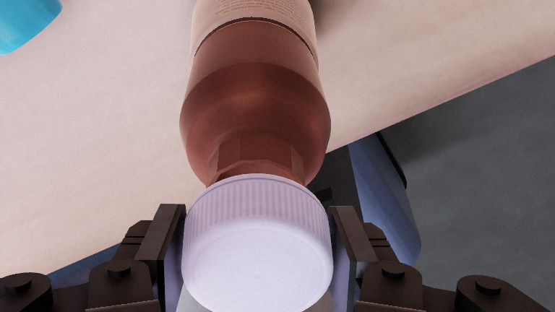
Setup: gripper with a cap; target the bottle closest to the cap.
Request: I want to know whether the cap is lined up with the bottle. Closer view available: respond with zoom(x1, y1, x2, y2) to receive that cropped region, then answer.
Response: zoom(40, 12, 340, 312)
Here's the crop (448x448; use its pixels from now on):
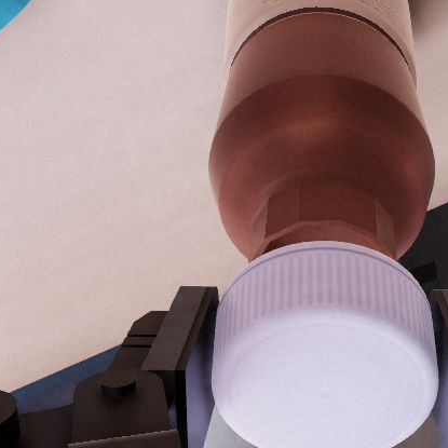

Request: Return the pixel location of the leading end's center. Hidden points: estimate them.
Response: (324, 320)

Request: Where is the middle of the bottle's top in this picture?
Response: (323, 278)

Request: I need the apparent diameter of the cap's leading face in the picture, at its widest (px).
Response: 212 px

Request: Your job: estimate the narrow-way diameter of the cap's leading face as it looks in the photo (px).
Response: 155 px

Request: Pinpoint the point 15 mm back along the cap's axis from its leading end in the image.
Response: (323, 378)

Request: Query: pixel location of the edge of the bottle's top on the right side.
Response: (398, 278)

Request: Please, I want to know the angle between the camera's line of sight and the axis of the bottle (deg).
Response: 42 degrees

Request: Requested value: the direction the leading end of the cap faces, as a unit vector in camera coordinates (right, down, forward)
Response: [-0.02, -0.59, 0.81]

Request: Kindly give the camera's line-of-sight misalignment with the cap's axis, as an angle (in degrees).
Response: 43 degrees

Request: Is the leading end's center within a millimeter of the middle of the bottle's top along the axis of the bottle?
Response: no

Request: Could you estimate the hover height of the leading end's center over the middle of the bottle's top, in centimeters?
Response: 3.0 cm

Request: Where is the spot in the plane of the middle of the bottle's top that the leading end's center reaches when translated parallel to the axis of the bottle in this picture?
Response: (325, 223)

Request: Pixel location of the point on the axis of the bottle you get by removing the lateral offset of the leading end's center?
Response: (322, 377)

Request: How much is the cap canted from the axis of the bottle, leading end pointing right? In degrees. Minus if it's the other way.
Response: 0

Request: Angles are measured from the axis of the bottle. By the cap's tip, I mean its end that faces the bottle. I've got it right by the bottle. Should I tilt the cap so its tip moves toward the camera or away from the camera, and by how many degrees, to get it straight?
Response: Tip toward the camera, 2°

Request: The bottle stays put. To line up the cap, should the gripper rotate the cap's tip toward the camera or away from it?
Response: Rotate the tip 2° toward the camera.

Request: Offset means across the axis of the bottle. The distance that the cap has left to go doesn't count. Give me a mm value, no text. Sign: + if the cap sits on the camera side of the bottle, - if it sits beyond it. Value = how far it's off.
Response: 17

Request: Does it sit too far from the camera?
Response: No.

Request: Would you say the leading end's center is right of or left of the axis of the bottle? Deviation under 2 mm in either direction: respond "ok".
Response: ok
